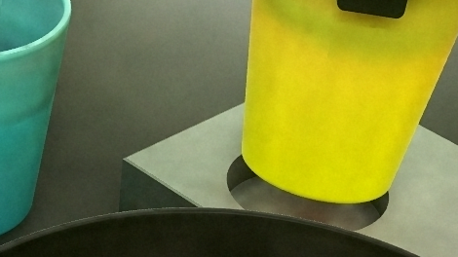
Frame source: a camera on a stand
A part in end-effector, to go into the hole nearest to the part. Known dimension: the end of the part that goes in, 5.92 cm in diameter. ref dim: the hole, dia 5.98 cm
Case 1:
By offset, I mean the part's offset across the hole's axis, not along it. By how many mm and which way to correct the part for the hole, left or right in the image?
1.8 mm left
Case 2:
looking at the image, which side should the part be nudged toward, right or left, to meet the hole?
left
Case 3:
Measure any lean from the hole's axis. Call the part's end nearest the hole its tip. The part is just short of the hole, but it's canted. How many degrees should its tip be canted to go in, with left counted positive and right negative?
-4°
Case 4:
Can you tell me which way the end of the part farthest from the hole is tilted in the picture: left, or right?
Right
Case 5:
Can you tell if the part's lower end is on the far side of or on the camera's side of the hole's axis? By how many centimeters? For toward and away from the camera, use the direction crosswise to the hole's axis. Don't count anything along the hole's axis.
far side, 0.25 cm
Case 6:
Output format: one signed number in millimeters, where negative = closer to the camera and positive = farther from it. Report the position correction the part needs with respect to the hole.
-2.5
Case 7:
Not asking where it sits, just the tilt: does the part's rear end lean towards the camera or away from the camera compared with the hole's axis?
away
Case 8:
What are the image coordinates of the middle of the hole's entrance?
[307, 186]
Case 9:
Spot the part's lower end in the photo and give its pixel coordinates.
[315, 168]
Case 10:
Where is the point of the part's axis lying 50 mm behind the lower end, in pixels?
[346, 42]
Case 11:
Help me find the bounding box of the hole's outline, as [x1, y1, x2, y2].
[226, 141, 388, 234]
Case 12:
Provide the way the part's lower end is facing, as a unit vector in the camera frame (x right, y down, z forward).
[-0.20, 0.91, 0.37]
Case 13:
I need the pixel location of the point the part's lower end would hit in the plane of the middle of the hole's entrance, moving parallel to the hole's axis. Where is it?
[313, 182]
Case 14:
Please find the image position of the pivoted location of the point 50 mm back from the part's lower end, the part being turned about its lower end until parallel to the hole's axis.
[333, 48]
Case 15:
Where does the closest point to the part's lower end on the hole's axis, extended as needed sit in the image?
[310, 171]
